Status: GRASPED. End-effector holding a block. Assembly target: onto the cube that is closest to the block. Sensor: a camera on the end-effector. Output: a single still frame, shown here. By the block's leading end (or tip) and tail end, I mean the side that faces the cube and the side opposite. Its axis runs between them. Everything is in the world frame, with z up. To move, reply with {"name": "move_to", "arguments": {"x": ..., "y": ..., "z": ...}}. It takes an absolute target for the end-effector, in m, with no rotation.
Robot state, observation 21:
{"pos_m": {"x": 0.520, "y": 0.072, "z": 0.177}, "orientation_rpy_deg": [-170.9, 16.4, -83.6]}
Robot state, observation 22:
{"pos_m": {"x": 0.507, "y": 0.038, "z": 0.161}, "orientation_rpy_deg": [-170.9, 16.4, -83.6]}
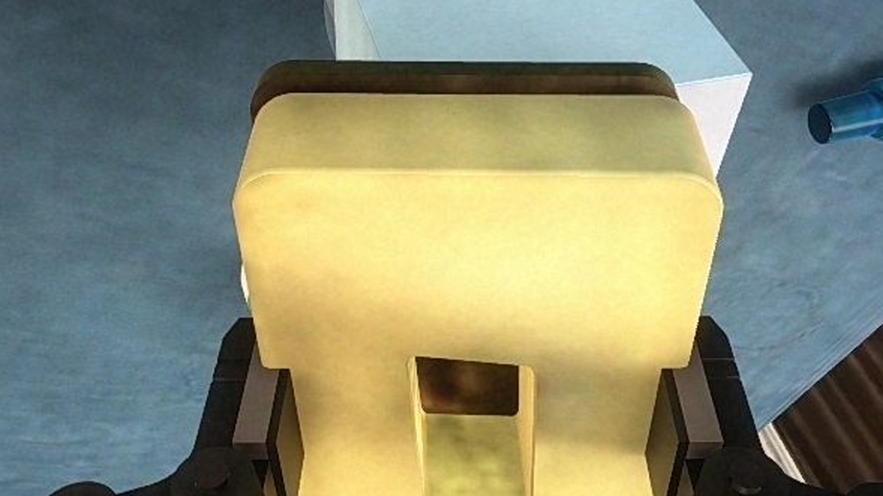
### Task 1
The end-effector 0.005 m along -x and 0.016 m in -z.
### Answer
{"name": "move_to", "arguments": {"x": 0.502, "y": 0.038, "z": 0.145}}
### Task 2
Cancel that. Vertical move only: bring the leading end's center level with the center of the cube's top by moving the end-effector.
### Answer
{"name": "move_to", "arguments": {"x": 0.507, "y": 0.038, "z": 0.143}}
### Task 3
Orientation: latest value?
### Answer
[-170.9, 16.4, -83.6]
